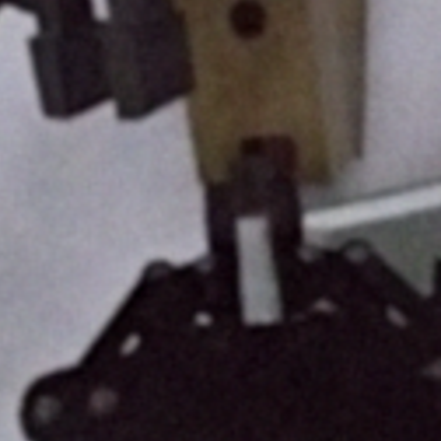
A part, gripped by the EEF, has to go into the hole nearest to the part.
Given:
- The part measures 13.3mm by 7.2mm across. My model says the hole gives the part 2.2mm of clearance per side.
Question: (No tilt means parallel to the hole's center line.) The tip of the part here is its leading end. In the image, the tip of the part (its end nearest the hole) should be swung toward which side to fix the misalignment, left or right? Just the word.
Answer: right
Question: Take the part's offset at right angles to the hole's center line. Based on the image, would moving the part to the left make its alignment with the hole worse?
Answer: Yes
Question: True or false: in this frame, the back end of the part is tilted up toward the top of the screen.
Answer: False
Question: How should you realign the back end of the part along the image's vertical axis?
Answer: Tilt it up
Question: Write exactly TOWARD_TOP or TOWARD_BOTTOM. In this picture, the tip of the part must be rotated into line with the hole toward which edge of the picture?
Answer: TOWARD_BOTTOM
